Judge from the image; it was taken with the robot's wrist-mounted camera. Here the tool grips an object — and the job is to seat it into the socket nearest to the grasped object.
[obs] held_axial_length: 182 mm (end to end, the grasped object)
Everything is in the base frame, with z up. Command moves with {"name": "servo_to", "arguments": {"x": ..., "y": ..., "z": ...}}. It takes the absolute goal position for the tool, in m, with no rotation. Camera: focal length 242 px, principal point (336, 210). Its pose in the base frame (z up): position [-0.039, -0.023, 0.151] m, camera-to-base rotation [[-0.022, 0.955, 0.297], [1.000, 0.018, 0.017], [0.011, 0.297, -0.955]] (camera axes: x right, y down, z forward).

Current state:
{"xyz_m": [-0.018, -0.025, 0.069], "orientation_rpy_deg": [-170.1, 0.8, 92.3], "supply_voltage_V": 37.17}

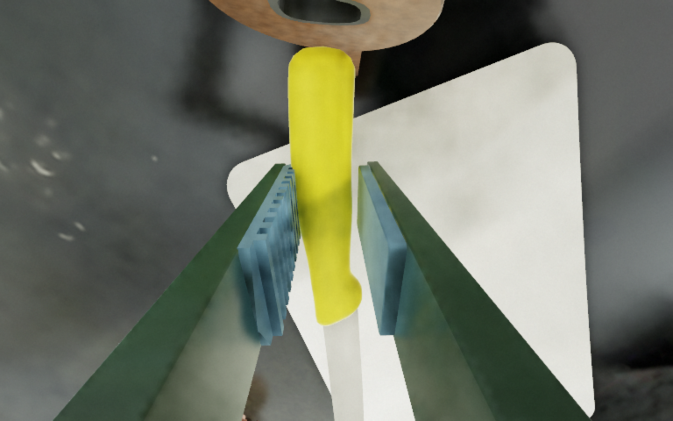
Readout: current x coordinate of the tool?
-0.018 m
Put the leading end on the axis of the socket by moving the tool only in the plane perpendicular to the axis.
{"name": "servo_to", "arguments": {"x": -0.018, "y": -0.025, "z": 0.069}}
